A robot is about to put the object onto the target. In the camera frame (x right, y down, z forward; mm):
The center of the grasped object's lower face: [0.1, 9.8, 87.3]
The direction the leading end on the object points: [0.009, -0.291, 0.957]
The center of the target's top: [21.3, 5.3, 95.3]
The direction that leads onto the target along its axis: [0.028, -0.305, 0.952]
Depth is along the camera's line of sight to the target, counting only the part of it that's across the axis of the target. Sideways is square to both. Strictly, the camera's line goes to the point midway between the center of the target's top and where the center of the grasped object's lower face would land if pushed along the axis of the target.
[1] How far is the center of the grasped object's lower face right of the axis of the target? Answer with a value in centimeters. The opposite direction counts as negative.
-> -2.08
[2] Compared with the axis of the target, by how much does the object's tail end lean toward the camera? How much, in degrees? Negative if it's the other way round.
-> +1
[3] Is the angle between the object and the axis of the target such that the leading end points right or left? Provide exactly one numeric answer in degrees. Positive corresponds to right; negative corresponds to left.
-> -1
